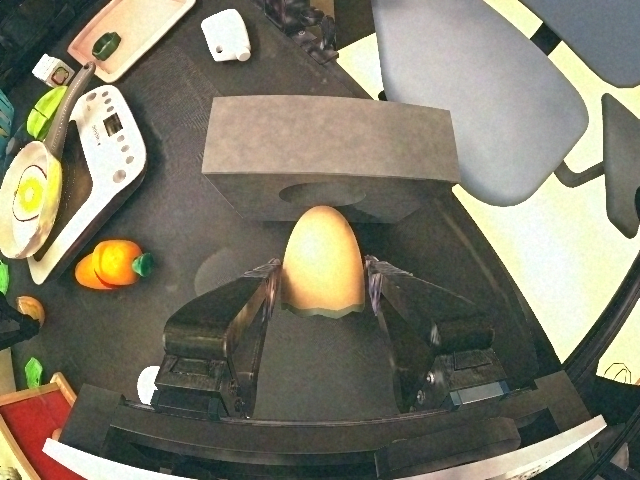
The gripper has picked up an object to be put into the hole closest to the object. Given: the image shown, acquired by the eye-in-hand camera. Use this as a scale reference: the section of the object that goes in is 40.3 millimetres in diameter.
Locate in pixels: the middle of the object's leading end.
(322, 205)
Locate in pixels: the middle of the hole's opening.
(322, 196)
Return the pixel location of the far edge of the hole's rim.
(322, 206)
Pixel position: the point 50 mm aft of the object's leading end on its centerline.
(322, 304)
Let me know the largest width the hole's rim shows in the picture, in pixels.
87 px
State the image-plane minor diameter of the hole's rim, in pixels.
25 px
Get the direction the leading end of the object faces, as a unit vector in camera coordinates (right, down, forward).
[0.00, -1.00, -0.03]
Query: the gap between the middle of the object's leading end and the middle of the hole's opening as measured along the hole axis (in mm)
3 mm
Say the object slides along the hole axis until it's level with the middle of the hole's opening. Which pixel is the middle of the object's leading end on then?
(322, 199)
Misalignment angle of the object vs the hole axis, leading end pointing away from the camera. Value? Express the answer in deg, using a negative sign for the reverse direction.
-10
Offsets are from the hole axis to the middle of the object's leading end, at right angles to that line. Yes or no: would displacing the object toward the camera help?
Yes
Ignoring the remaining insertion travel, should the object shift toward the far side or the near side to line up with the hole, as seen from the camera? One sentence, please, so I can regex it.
It should shift toward the near side.
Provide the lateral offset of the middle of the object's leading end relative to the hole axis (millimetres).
5 mm
